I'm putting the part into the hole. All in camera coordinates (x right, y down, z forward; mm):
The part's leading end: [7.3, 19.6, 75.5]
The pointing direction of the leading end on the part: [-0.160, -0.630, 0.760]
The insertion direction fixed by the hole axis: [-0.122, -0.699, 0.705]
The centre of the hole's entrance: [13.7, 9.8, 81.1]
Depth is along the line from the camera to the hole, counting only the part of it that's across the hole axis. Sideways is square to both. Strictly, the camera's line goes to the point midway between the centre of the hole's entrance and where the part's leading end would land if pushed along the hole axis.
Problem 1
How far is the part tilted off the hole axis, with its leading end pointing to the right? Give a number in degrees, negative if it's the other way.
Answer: -3
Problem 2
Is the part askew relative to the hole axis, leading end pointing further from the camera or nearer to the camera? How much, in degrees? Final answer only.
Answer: 4° further
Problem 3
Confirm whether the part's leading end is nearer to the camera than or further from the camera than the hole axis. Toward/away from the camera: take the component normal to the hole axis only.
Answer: Further
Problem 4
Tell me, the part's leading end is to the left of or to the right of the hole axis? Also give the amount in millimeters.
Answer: 8.2 mm left
